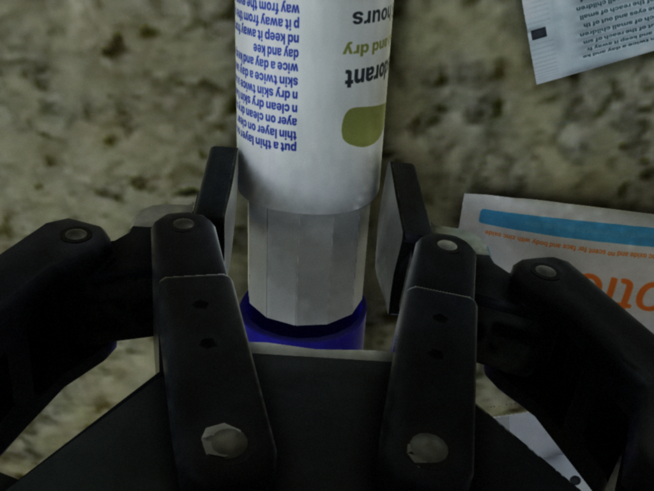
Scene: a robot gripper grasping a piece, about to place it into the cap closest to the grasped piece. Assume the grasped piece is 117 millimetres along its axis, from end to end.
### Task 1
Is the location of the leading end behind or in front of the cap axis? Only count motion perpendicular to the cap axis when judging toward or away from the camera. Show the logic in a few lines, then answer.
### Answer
Leading end at (304, 292), cap at (303, 304)
Gap along the axis ≈ 5.2 mm
Pushed straight in, it lands at (304, 308)
Its miss has a component of 4.0 px toward the viewer
Scale that way ≈ 1.9 px/mm
Offset = 4.0 / 1.9 = 2.1 mm
So: in front
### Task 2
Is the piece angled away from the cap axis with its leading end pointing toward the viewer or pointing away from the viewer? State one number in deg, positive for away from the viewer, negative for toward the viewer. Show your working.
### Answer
Leading end at (304, 292)
50 mm back along its center line: (310, 123)
If it were straight, that would be at (308, 123)
The difference has a component of 0.7 px toward the viewer
At about 1.28 px/mm, that's 0.7 / 1.28 = 0.5 mm
Its tail end leans asin(0.5 / 50) = 1° that way, so its leading end points away from the viewer
So: 1
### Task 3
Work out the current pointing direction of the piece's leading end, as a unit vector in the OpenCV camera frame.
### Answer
[-0.04, 0.88, 0.48]
